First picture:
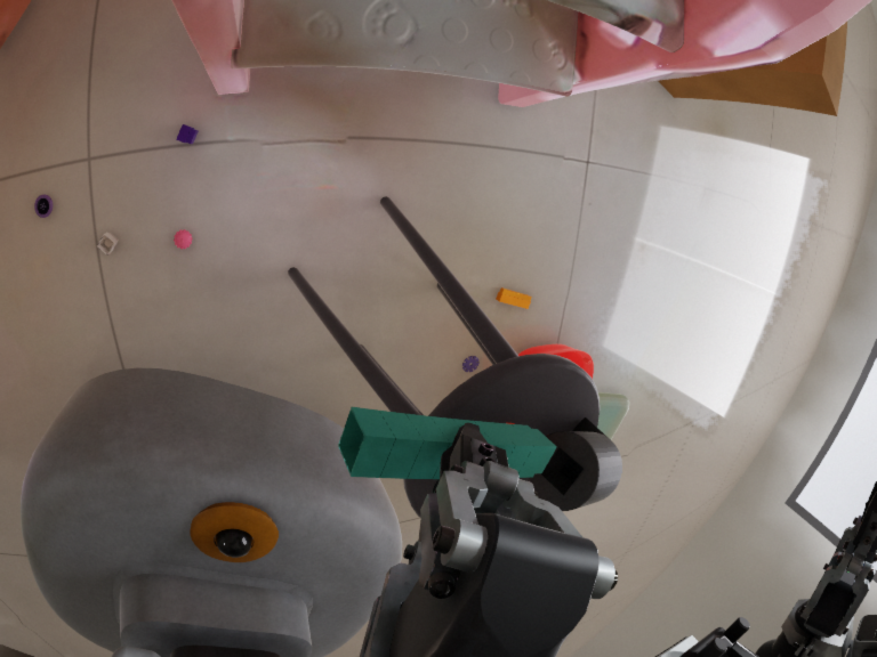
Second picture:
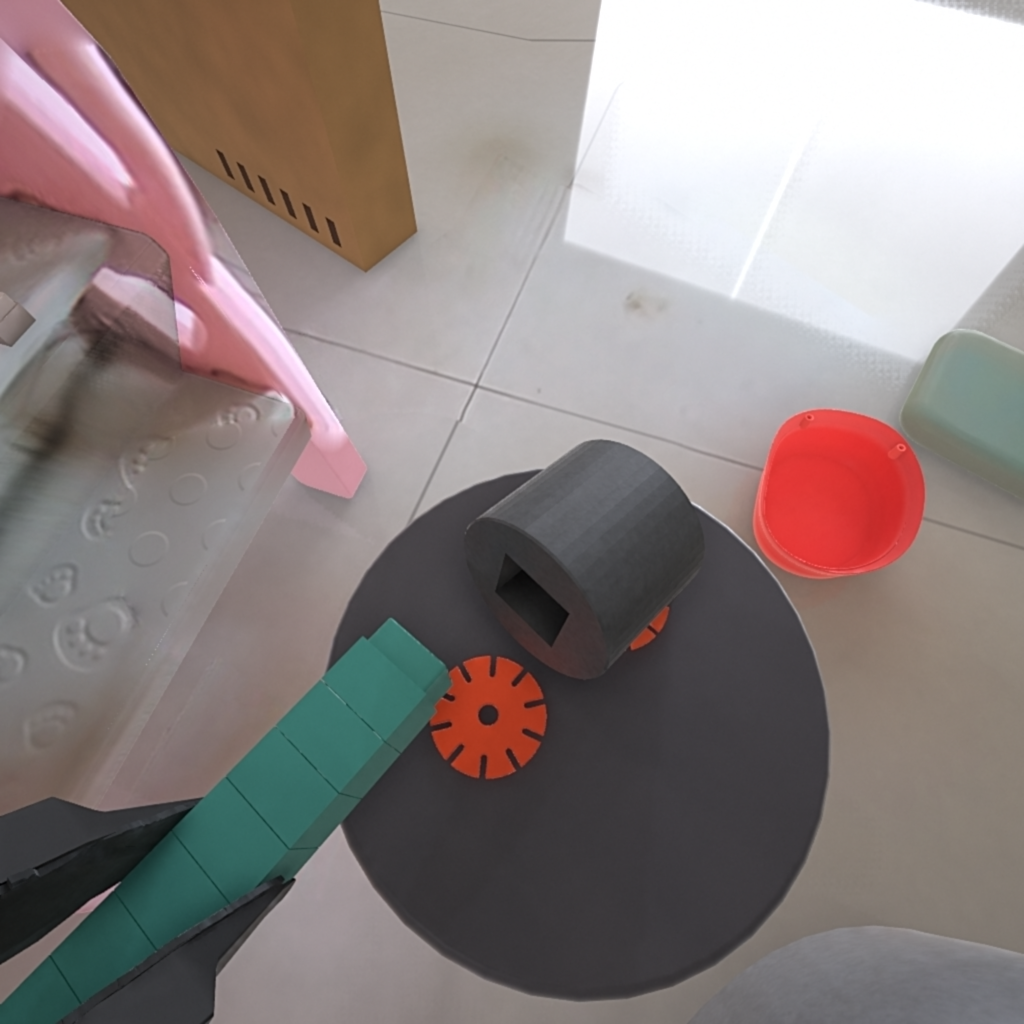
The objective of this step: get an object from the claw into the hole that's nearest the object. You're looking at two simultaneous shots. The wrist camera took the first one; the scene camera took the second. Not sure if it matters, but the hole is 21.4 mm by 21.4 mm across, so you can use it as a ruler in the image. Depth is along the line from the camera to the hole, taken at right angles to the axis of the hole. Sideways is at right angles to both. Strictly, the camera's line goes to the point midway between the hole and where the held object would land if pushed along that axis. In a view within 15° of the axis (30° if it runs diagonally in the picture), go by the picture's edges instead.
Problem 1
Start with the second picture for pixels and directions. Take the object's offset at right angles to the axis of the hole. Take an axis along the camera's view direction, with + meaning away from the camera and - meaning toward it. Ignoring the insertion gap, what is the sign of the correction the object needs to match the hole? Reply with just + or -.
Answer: -

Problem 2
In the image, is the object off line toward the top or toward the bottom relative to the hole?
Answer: Toward the top

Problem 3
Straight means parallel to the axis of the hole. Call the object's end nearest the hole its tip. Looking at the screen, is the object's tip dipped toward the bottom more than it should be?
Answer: No

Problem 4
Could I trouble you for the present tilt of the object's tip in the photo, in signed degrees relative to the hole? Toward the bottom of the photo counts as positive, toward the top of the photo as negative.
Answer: -7.6°

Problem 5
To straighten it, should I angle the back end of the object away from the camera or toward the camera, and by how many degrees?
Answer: Toward the camera, 7.8 degrees

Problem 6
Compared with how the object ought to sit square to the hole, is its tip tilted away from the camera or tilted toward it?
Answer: Toward it

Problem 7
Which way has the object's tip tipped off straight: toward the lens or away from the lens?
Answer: Toward the lens, by 7.8°.
